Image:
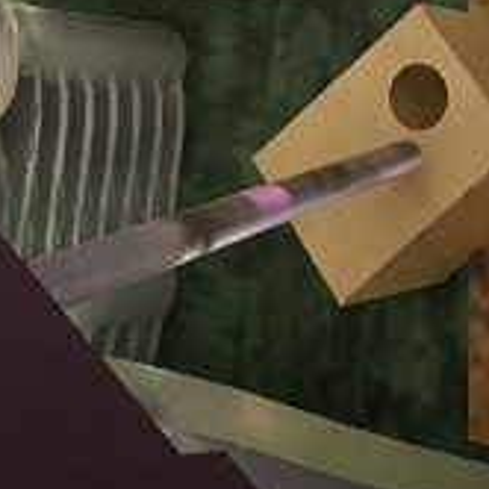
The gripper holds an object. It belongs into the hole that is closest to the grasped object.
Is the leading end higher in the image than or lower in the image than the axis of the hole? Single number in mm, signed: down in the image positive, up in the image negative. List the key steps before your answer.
Leading end at [409, 154], hole at [418, 96]
Gap along the axis ≈ 2.2 mm
Pushed straight in, it lands at [415, 154]
Its miss has a component of 57.7 px down in the image
Scale that way ≈ 6.22 px/mm
Offset = 57.7 / 6.22 = 9.3 mm
Answer: 9.3
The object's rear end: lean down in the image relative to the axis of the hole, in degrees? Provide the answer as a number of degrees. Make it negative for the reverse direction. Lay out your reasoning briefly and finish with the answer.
Leading end at [409, 154]
50 mm back along its center line: [294, 196]
If it were straight, that would be at [245, 160]
The difference has a component of 34.3 px down in the image
At about 8.11 px/mm, that's 34.3 / 8.11 = 4.2 mm
Its rear end leans asin(4.2 / 50) = 5° that way, so its leading end points up in the image
Answer: 5
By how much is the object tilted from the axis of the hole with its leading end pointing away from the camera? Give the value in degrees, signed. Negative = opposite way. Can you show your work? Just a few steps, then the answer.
If it were straight, the object would be seen about 26° from end-on
It's seen about 18° from end-on
Its rear end leans 26 - 18 = 8° towards the camera, so its leading end points away from the camera
Answer: 8
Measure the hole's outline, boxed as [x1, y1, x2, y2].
[389, 63, 448, 130]
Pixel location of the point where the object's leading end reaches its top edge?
[409, 138]
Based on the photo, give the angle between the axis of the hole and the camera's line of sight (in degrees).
25
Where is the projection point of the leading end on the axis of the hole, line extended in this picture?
[412, 96]
